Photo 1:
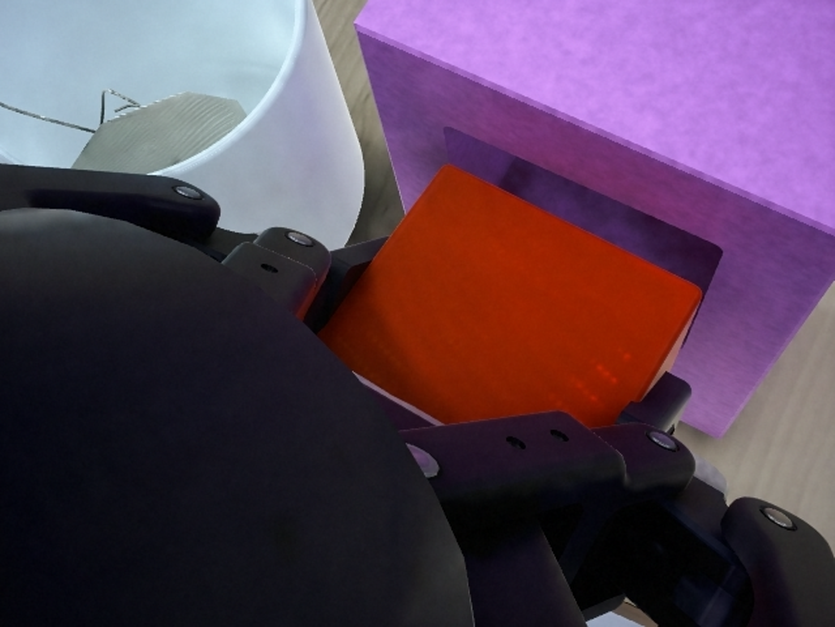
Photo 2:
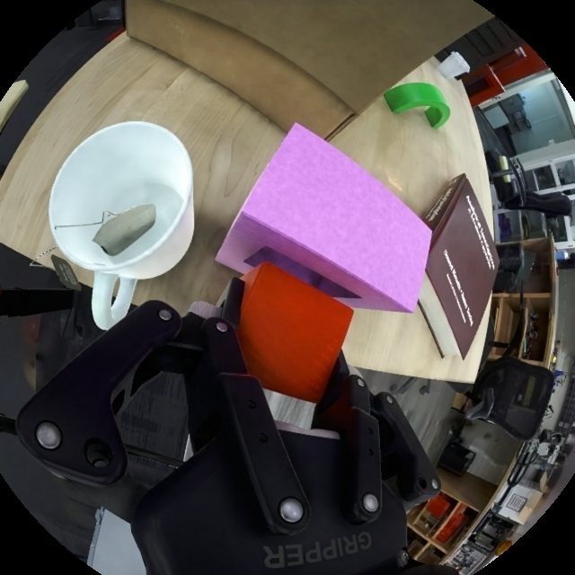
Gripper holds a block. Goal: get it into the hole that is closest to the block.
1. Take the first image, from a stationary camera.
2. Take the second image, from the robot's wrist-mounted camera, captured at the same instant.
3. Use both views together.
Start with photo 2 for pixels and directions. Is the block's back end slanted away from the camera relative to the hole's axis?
no

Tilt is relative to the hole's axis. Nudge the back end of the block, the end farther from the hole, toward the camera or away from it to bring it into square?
Away from it

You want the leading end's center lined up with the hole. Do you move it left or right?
left

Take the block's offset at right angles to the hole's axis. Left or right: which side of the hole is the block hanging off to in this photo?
right

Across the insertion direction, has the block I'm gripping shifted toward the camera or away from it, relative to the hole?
It has shifted away from the camera.

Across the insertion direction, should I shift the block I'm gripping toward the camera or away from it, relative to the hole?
I should shift it toward the camera.

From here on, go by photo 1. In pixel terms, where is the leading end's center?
(562, 285)

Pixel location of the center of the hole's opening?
(572, 246)

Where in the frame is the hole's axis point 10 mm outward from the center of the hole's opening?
(549, 288)

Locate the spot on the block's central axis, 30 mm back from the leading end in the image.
(484, 406)

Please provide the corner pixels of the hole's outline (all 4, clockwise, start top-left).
(442, 122), (725, 248), (681, 351), (462, 245)

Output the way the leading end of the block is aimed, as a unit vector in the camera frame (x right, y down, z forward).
[0.54, -0.77, 0.34]

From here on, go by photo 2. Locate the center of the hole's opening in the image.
(295, 277)

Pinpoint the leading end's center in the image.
(291, 291)

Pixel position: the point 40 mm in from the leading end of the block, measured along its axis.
(263, 359)

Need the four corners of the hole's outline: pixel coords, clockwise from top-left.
(241, 261), (266, 245), (363, 298), (313, 296)

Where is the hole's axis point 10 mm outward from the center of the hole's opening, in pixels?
(288, 294)

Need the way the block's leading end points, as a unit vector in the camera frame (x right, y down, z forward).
[0.37, -0.89, 0.27]

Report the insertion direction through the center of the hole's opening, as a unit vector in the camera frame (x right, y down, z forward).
[0.38, -0.91, 0.16]

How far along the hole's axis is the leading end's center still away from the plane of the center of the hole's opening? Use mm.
7 mm

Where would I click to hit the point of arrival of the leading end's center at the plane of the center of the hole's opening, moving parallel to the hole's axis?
(296, 278)

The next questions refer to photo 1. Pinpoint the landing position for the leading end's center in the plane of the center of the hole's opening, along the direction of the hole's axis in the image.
(579, 254)

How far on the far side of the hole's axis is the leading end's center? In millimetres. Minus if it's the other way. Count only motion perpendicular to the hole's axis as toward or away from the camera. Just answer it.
2

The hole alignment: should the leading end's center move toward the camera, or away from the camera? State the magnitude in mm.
toward, 2 mm
